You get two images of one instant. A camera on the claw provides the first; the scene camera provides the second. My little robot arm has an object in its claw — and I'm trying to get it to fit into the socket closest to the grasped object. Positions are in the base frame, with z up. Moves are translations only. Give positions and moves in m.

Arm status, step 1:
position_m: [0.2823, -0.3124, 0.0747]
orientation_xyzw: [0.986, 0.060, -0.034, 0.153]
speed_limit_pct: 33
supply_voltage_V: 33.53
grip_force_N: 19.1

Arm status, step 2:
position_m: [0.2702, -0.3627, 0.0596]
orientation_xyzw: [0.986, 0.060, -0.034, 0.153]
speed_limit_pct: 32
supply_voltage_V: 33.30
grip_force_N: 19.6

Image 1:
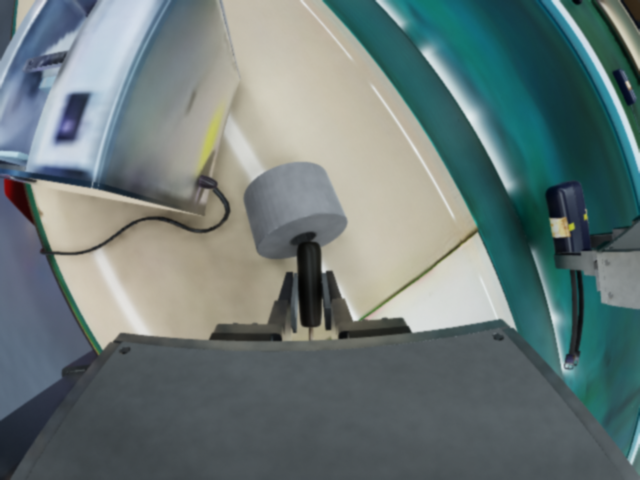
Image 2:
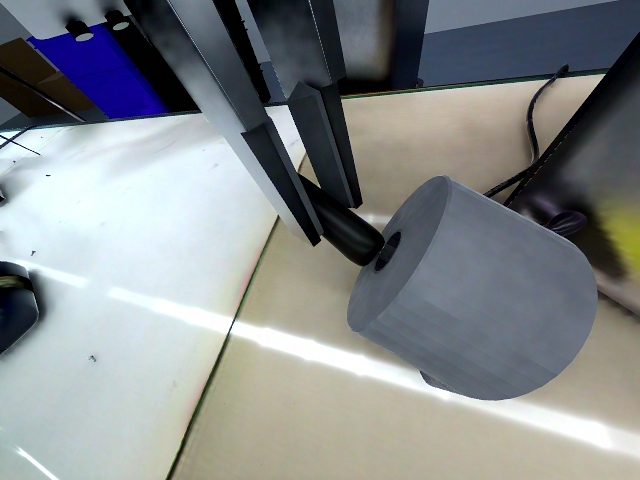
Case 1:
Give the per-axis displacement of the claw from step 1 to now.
[-0.0121, -0.0503, -0.0151]
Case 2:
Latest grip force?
19.6 N
